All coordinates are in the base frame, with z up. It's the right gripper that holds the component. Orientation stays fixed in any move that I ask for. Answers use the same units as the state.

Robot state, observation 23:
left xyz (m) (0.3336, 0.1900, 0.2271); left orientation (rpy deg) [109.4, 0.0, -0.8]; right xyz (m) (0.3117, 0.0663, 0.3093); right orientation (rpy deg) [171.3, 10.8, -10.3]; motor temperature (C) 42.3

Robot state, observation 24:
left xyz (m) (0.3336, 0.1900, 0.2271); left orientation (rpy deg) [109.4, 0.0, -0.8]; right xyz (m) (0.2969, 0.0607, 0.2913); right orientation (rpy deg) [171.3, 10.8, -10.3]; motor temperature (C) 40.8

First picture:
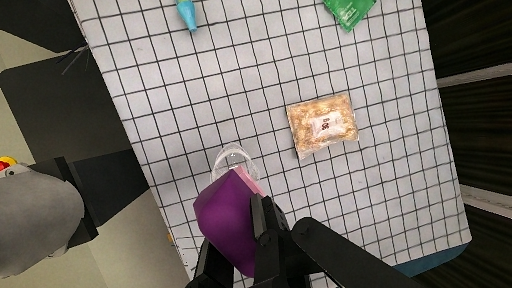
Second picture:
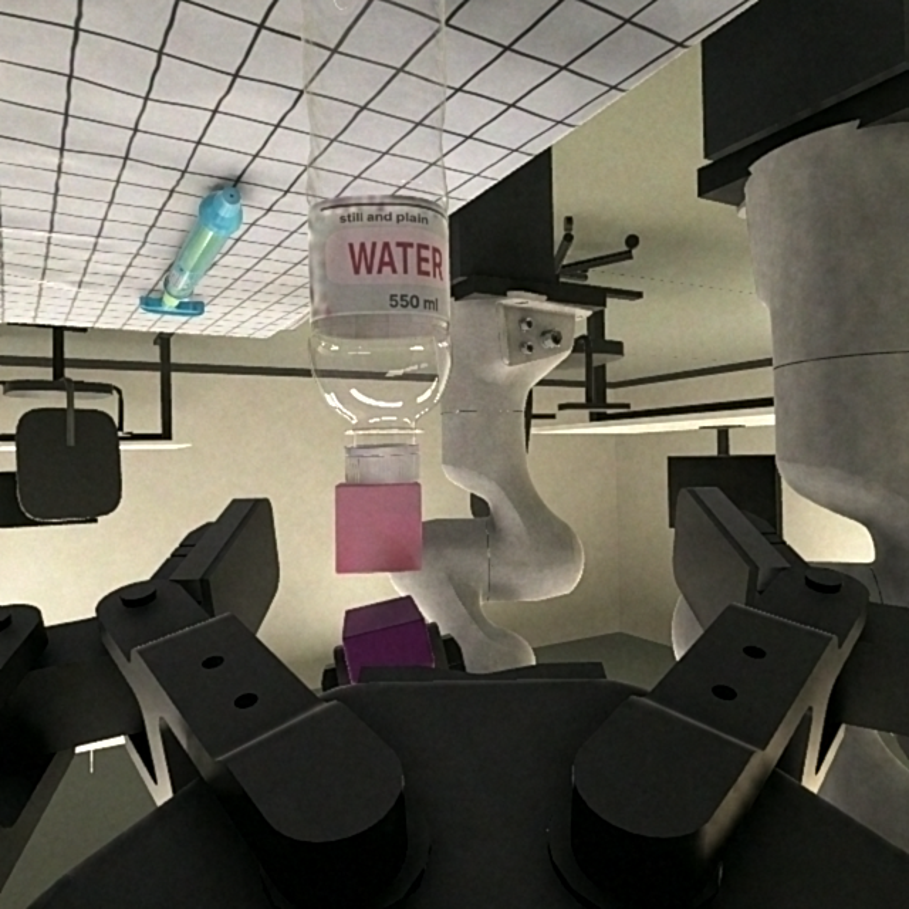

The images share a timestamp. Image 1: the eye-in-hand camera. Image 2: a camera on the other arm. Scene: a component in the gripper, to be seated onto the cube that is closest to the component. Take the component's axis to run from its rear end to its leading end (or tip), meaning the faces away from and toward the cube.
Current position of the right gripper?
(0.2969, 0.0607, 0.2913)
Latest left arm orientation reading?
[109.4, 0.0, -0.8]
